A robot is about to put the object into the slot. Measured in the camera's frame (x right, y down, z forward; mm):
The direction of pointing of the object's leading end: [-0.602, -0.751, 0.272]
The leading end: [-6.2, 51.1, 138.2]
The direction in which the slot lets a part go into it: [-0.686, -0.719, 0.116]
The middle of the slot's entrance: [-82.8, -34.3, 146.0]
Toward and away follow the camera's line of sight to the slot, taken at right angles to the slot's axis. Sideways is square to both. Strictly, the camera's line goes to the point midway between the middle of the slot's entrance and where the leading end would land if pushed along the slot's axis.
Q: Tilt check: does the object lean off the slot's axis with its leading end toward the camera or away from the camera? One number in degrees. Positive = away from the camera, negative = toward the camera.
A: +7.6

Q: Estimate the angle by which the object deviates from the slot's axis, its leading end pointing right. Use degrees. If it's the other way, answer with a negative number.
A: +7.0

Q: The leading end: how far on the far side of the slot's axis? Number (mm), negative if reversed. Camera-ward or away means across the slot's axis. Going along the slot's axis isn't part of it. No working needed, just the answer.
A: +6.3
